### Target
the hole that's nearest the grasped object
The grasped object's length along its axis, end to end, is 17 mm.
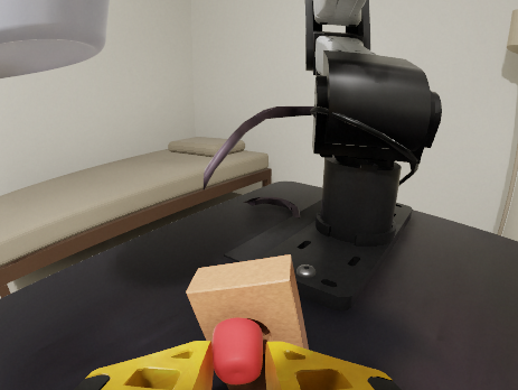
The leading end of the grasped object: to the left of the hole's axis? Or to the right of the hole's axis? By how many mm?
Left, 3 mm
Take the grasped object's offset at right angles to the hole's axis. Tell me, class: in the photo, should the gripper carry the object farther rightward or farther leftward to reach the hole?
It should carry it farther rightward.
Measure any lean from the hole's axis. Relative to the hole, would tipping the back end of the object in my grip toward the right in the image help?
No
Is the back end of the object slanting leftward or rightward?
It slants rightward.
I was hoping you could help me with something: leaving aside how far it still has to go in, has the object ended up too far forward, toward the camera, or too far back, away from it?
forward
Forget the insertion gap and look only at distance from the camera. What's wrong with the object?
Too close to the camera.
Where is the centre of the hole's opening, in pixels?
x=245, y=338
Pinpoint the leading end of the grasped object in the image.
x=237, y=333
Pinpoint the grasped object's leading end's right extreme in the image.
x=262, y=336
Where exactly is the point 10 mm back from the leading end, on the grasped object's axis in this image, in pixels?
x=237, y=357
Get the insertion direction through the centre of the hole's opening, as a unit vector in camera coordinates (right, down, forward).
[0.16, -0.44, 0.88]
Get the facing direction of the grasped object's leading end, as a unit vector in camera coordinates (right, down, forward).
[0.00, -0.50, 0.87]
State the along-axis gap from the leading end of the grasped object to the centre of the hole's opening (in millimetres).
2 mm
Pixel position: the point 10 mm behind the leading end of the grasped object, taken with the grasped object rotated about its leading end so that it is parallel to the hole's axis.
x=232, y=355
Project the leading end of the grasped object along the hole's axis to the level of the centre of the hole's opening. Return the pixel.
x=238, y=329
